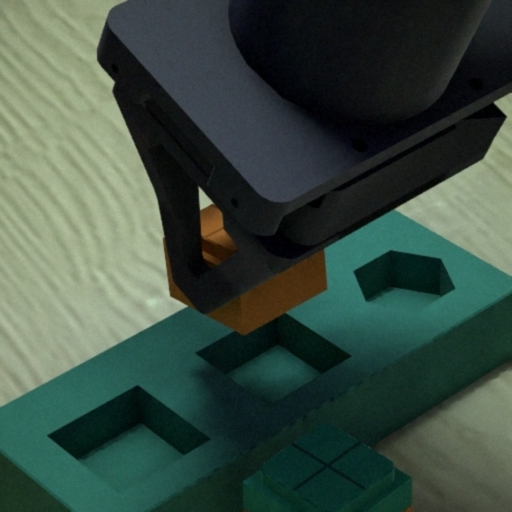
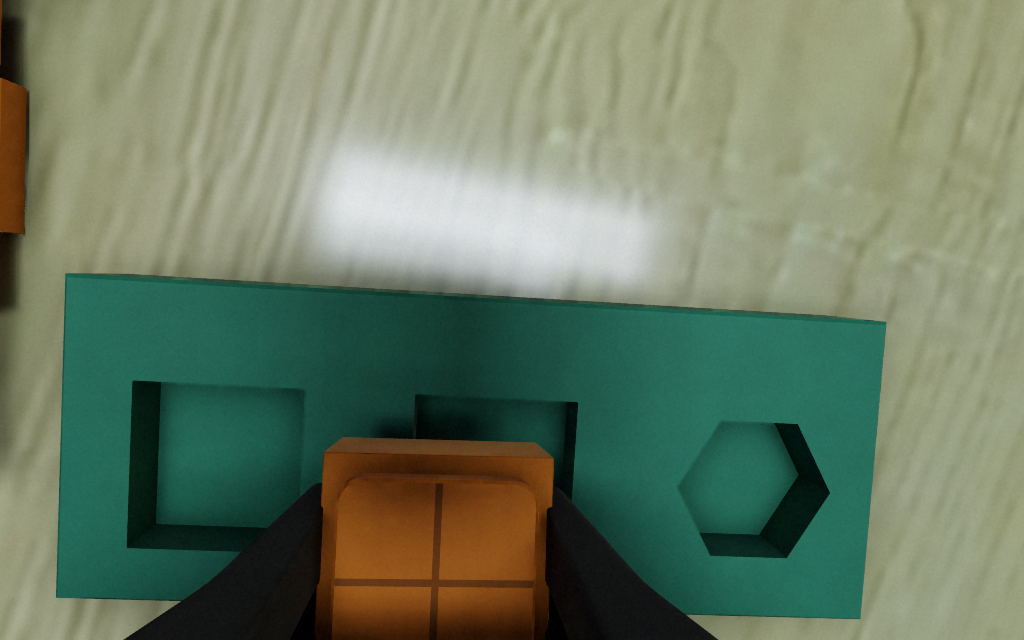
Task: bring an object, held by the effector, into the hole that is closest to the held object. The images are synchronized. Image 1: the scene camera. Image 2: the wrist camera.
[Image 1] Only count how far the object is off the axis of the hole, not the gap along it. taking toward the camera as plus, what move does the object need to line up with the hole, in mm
-8.5 mm
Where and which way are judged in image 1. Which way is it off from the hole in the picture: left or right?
Left
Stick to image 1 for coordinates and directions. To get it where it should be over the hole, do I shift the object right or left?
right
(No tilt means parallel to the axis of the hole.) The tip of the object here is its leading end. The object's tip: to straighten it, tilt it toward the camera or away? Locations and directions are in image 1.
Away, by 5.4°.
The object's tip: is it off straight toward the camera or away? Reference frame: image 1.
Toward, by 5.4°.
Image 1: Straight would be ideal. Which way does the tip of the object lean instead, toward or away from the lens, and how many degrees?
Toward the lens, 5.4°
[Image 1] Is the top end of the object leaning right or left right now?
Left
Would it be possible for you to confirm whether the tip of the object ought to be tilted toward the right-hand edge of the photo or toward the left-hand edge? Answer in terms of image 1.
It ought to be tilted toward the left-hand edge.
